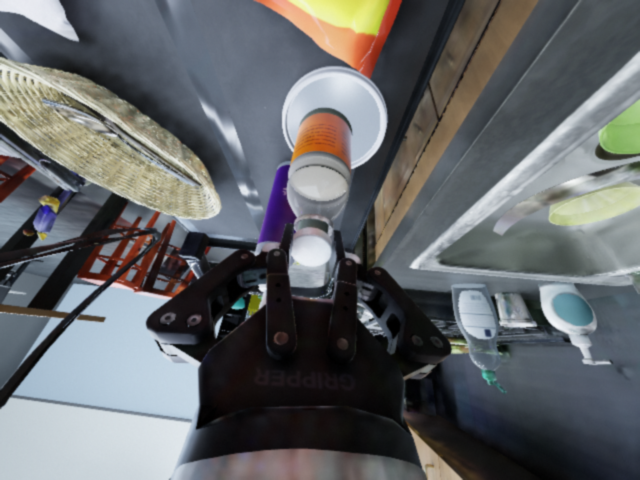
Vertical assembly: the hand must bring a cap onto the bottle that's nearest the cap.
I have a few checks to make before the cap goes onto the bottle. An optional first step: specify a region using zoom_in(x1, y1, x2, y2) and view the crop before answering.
zoom_in(260, 180, 360, 280)
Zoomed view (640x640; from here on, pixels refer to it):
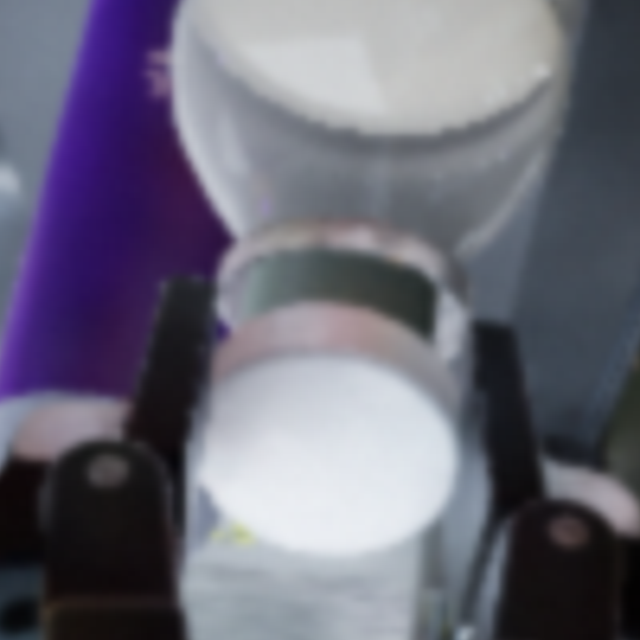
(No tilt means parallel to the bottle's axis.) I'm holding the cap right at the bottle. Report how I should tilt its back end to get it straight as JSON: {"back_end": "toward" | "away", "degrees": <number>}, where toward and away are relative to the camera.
{"back_end": "away", "degrees": 23}
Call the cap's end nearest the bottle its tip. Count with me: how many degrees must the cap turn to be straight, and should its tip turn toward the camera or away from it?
23 degrees, toward the camera.
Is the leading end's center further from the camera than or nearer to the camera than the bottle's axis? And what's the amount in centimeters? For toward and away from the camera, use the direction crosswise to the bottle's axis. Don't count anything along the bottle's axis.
0.0 cm
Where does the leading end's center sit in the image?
[330, 412]
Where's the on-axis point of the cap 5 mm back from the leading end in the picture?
[326, 438]
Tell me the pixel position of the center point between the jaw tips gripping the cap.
[334, 352]
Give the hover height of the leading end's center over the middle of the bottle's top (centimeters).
1.4 cm
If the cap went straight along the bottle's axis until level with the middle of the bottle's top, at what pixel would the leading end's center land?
[342, 317]
